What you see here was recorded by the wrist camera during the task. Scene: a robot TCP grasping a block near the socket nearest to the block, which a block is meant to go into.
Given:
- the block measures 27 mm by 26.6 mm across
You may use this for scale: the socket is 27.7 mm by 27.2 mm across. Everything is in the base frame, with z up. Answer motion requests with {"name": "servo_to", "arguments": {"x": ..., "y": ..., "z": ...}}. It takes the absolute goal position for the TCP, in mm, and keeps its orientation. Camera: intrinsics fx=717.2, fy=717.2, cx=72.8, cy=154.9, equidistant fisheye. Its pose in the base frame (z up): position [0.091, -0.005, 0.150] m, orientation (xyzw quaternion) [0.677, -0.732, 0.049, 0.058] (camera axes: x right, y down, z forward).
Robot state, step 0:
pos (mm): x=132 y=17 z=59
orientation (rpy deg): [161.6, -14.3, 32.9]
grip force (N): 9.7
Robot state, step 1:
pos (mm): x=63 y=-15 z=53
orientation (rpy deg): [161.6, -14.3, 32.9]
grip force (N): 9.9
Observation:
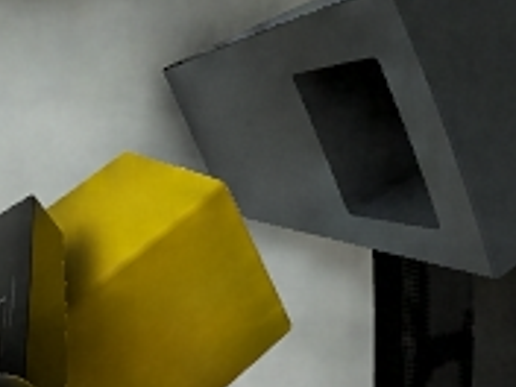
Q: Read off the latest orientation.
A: [161.6, -14.3, 32.9]

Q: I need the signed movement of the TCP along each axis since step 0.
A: x=-69 y=-32 z=-6

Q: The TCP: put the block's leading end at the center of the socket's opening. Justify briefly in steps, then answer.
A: Now at x=63 y=-15 z=53
Move by x=11 y=-27 z=0
x: 63 + 11 = 74
y: -15 - 27 = -42
z: 53 + 0 = 53
Answer: {"name": "servo_to", "arguments": {"x": 74, "y": -42, "z": 53}}
